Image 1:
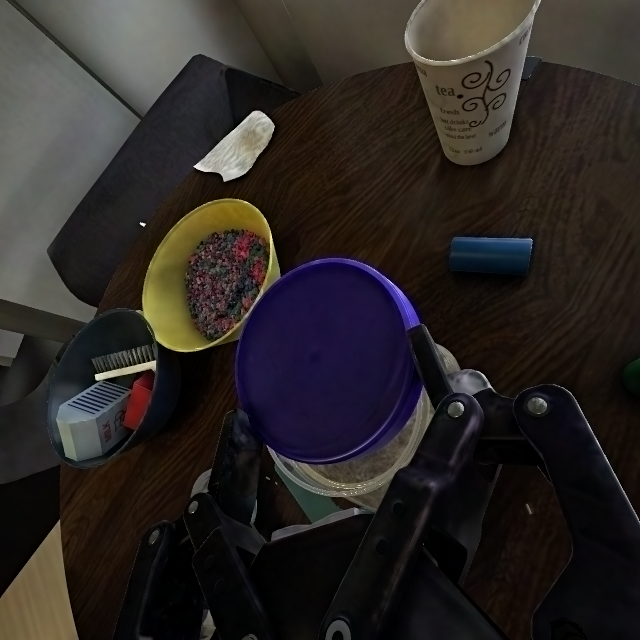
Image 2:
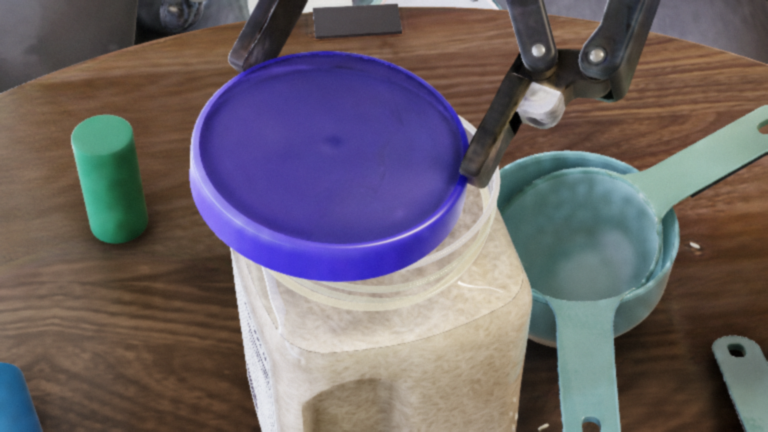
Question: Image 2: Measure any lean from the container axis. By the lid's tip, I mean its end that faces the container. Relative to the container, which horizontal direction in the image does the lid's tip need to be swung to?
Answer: Right
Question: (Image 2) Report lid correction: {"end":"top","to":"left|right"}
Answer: {"end":"top","to":"left"}
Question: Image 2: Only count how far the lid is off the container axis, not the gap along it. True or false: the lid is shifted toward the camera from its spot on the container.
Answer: True
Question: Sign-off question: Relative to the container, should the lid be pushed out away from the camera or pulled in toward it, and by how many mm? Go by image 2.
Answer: Out away from the camera, 9.1 mm
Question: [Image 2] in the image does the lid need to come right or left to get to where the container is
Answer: right
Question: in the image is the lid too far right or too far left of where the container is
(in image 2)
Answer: too far left
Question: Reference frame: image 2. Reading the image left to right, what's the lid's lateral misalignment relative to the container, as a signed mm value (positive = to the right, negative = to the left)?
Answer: -15.8 mm
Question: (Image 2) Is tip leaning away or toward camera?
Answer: away
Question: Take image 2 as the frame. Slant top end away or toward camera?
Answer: away
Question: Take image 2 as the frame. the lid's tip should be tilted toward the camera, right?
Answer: yes
